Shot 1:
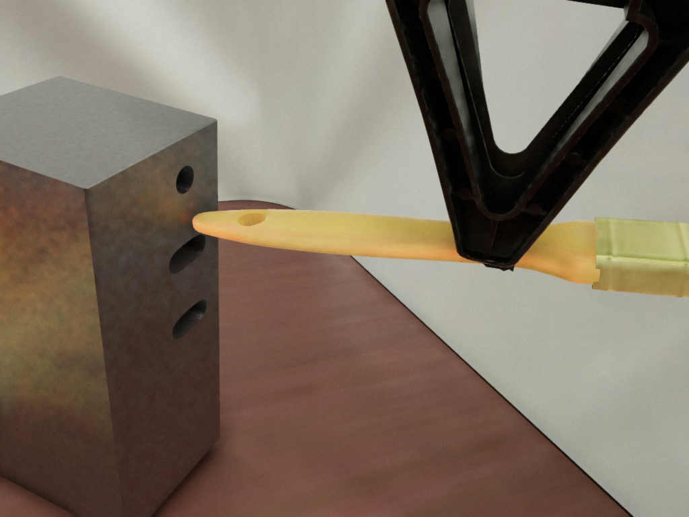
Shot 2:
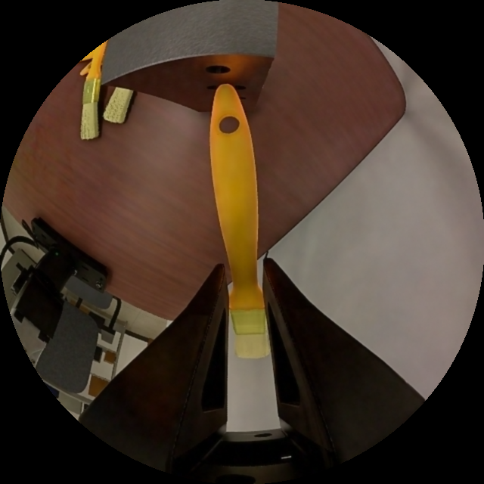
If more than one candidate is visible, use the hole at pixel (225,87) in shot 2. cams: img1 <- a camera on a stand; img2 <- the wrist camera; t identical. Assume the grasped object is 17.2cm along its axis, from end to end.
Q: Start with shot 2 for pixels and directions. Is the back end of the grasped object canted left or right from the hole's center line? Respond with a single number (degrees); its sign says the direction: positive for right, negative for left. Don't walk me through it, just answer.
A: 8

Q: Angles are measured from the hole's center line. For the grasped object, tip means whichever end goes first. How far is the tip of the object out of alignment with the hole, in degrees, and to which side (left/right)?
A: 8 degrees, left

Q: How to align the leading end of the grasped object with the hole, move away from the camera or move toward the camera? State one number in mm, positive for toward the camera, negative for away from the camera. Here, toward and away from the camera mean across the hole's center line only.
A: -10.5

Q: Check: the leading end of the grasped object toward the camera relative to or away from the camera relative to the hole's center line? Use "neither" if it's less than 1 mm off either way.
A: toward

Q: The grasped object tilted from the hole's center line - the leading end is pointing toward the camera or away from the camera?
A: away

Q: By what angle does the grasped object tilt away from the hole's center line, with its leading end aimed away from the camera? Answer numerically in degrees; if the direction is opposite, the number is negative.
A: 10
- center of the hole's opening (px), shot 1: (187, 253)
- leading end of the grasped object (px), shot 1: (194, 221)
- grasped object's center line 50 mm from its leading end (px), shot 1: (371, 235)
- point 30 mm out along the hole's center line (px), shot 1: (281, 286)
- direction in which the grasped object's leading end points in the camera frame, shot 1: [-0.96, -0.08, 0.27]
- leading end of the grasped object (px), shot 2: (224, 84)
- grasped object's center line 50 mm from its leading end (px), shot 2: (237, 208)
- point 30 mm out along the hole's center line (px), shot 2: (222, 150)
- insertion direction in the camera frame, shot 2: [0.07, -0.80, -0.60]
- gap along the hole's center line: 1.8 mm
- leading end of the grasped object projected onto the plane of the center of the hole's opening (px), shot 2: (225, 80)
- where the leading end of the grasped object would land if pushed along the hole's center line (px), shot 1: (188, 219)
